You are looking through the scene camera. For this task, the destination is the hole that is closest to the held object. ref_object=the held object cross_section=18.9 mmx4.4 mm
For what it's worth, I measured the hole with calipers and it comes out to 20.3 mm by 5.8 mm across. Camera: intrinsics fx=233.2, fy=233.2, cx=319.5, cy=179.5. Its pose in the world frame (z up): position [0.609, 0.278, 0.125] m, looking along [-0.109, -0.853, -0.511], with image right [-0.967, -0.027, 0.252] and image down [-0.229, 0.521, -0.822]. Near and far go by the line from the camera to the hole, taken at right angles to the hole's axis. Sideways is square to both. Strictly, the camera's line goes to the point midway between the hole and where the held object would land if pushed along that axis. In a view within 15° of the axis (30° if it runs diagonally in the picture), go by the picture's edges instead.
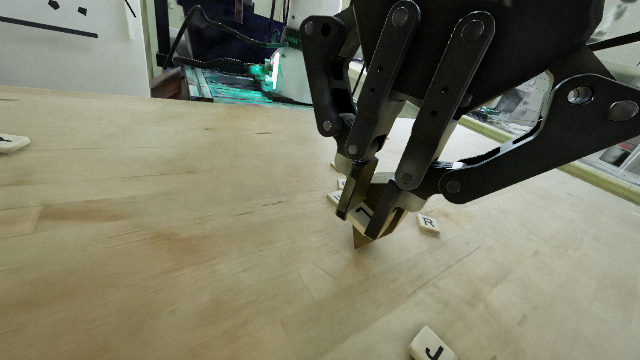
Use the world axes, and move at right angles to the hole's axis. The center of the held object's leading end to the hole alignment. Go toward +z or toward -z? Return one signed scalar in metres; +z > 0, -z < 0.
0.0038
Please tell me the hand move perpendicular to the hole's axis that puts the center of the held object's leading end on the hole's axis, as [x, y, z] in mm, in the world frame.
[-1.8, 1.3, 3.8]
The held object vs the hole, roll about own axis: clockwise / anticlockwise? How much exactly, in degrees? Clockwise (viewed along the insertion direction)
Clockwise, 13 degrees
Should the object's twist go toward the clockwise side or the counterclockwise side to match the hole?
counterclockwise
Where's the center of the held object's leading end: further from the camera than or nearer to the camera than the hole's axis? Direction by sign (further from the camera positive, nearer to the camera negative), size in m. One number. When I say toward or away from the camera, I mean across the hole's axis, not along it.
0.0044
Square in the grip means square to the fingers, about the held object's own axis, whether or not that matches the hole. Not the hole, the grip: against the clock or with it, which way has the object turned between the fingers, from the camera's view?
with
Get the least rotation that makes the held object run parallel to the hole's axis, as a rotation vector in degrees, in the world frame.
[0, 0, 0]
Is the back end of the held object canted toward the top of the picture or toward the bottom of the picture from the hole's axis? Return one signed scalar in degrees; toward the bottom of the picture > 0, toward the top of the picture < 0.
0
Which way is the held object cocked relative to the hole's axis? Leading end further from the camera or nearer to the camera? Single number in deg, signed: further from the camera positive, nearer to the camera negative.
0
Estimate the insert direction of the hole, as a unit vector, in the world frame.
[-0.60, -0.80, 0.00]
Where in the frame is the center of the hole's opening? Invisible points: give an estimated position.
(375, 207)
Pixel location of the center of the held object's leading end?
(369, 210)
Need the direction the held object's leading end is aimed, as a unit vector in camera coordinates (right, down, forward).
[0.60, -0.28, 0.75]
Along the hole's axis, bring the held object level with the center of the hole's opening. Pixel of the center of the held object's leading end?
(370, 210)
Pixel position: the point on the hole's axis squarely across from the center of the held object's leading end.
(374, 208)
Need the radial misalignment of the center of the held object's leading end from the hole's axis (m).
0.0044 m
